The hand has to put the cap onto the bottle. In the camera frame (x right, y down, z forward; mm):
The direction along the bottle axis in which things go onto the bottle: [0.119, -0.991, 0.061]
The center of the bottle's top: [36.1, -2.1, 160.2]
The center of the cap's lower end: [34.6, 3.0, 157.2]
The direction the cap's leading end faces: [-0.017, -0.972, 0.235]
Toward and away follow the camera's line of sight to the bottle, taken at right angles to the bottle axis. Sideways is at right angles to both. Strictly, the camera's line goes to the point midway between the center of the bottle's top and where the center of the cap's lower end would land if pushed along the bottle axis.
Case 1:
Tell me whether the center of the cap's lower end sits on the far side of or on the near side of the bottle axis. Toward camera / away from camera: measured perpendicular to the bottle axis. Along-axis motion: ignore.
near side

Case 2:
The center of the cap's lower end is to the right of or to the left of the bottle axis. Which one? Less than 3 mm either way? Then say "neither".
neither

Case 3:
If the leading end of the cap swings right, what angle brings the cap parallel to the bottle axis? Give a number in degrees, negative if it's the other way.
10

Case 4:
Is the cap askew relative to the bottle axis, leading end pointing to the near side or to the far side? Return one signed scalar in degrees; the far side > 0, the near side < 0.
8
